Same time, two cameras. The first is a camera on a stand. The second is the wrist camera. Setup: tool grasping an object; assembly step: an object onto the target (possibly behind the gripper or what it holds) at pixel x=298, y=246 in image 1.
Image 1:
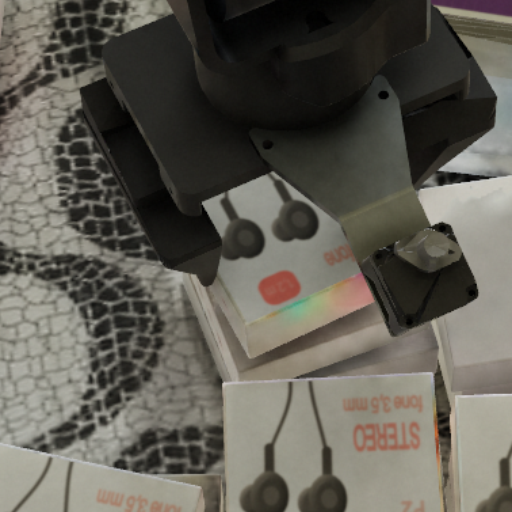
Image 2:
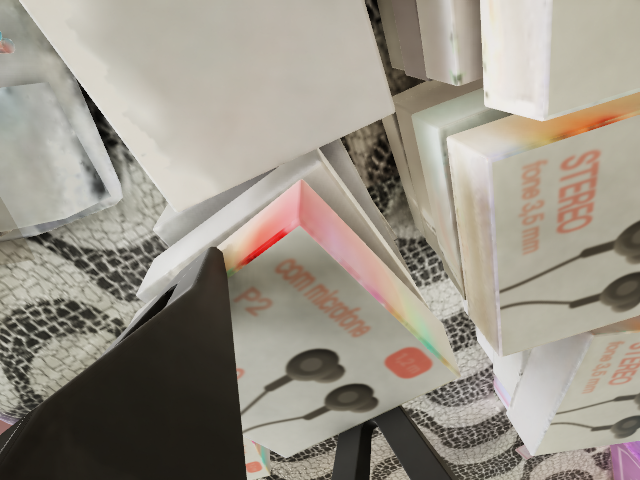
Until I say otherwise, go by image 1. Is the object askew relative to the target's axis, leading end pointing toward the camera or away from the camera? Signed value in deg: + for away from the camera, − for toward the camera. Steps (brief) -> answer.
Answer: If it were straight, the object would be seen about 25° from end-on
It's seen about 33° from end-on
Its rear end leans 33 - 25 = 8° away from the camera, so its leading end points toward the camera
Final answer: -8
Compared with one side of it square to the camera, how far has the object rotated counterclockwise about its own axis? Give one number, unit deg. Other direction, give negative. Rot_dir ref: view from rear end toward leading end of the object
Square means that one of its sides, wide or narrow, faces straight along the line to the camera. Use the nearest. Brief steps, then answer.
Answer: Across its leading end, its midline runs from (204, 279) to (390, 196)
Square to the camera, that would run from (194, 247) to (401, 227)
So it's rolled about 22° counterclockwise
Final answer: 22
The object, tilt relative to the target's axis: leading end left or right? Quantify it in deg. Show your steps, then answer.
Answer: Leading end at (298, 237)
20 mm back along its center line: (295, 206)
If it were straight, that would be at (298, 212)
The difference has a component of 3.2 px left
At about 2.85 px/mm, that's 3.2 / 2.85 = 1.1 mm
Its rear end leans asin(1.1 / 20) = 3° that way, so its leading end points right
Final answer: Right, 3°
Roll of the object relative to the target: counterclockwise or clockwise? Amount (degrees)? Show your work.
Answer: Across its leading end, its midline runs from (204, 279) to (390, 196)
Matched to the target, that would run from (200, 271) to (394, 204)
So it's rolled about 6° counterclockwise
Final answer: Counterclockwise, 6°
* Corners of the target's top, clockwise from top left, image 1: (166, 189), (354, 127), (432, 303), (240, 371)
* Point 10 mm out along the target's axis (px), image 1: (298, 234)
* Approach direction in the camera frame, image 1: [-0.05, 0.38, 0.92]
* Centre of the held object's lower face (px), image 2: (294, 317)
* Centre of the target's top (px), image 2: (293, 303)
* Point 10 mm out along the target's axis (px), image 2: (294, 322)
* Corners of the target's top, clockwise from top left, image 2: (135, 296), (320, 161), (428, 308), (274, 399)
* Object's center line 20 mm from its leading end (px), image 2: (291, 366)
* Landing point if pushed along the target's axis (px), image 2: (293, 303)
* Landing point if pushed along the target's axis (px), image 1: (298, 246)
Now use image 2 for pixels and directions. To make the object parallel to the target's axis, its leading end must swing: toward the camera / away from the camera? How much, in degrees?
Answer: Away, 5°
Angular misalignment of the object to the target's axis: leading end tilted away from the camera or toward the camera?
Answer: Toward
